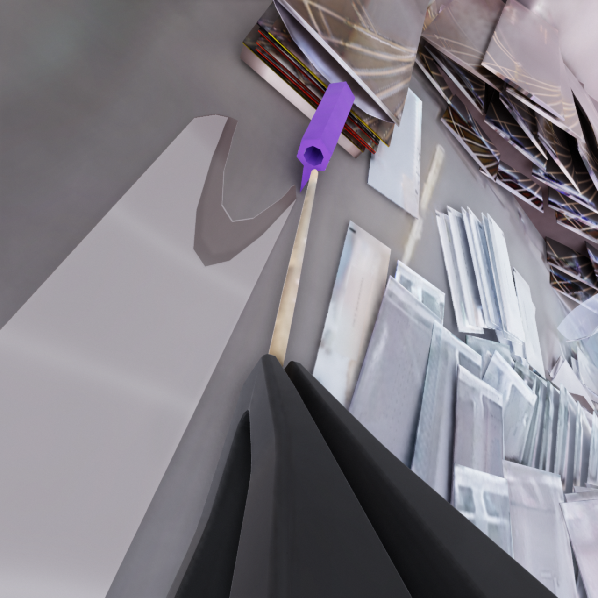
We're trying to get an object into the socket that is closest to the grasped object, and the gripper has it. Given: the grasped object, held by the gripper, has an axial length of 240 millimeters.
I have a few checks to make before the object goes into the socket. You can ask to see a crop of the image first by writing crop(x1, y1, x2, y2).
crop(260, 130, 370, 240)
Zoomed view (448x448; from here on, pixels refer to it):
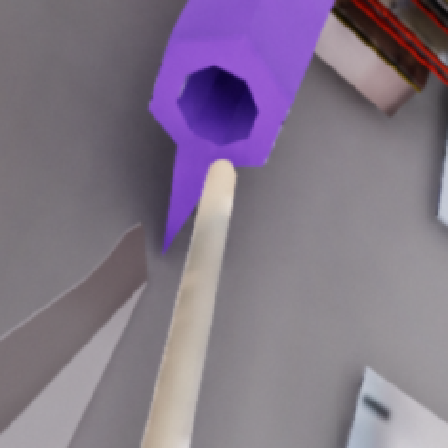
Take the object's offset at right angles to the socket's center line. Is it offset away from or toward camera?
Away
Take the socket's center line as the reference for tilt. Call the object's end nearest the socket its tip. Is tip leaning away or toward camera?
away
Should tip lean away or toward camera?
toward
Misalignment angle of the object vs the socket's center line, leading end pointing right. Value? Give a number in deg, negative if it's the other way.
-7.9
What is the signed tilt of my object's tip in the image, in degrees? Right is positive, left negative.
-7.9°
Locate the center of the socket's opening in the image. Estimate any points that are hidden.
x=217, y=107
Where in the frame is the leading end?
x=223, y=167
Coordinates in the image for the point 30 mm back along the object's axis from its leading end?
x=177, y=384
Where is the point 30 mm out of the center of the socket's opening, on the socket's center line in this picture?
x=123, y=314
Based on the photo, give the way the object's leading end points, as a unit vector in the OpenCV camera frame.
[0.17, -0.90, 0.41]
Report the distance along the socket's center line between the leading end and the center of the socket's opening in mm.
2.7 mm
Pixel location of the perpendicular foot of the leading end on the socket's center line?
x=209, y=124
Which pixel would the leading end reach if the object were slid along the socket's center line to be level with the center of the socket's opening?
x=230, y=151
